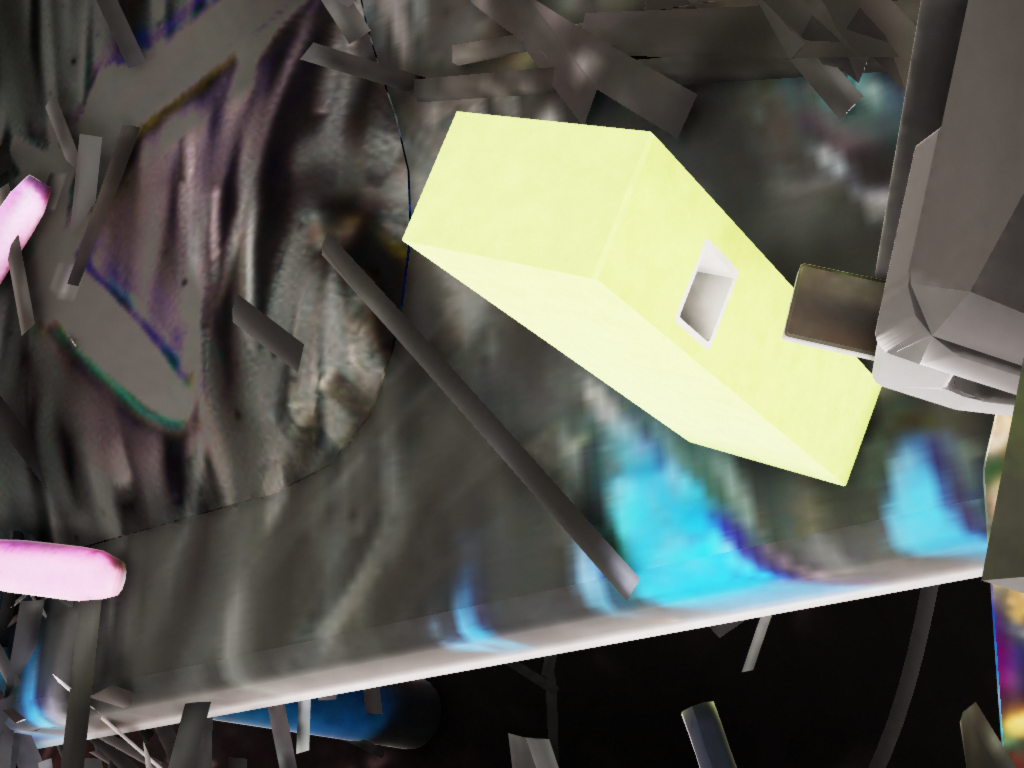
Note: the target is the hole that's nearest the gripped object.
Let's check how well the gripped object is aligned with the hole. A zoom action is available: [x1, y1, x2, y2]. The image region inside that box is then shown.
[630, 130, 950, 450]
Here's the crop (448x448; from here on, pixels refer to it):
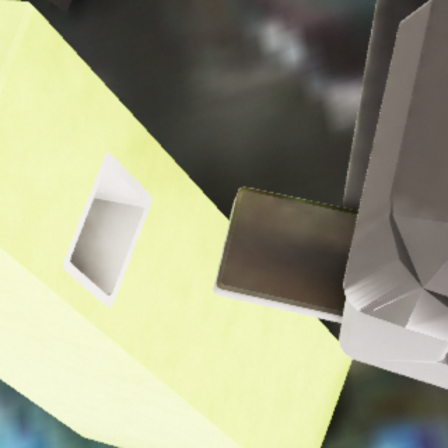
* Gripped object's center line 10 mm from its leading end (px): (319, 261)
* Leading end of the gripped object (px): (225, 241)
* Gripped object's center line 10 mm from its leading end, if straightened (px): (312, 257)

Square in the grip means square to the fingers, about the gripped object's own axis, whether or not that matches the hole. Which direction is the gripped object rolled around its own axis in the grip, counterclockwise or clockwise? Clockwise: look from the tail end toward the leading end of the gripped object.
Counterclockwise

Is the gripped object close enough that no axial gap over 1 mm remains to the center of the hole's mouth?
No
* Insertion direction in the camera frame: [-0.76, -0.21, 0.62]
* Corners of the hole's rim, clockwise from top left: (107, 162), (146, 203), (110, 298), (68, 261)

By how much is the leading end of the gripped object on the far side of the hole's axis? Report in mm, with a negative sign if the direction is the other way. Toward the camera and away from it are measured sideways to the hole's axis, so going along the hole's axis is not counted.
-3.5

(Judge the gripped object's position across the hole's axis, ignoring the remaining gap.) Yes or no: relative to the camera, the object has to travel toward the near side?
No

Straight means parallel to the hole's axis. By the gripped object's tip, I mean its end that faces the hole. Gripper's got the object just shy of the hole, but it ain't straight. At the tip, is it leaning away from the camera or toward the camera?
Toward
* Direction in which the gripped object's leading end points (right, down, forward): [-0.95, -0.23, 0.19]

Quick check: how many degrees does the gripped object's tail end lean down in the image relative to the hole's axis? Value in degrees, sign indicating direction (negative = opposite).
1
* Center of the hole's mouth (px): (108, 231)
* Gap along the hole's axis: 16.2 mm
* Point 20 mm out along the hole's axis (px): (268, 263)
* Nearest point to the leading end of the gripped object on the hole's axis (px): (236, 256)
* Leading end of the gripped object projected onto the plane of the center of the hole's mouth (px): (96, 216)

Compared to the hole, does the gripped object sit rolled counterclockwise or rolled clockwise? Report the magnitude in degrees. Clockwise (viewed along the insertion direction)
12 degrees counterclockwise

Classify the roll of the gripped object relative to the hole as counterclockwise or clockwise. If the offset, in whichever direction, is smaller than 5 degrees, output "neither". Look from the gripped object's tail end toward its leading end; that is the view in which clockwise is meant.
Counterclockwise
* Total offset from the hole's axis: 3.7 mm
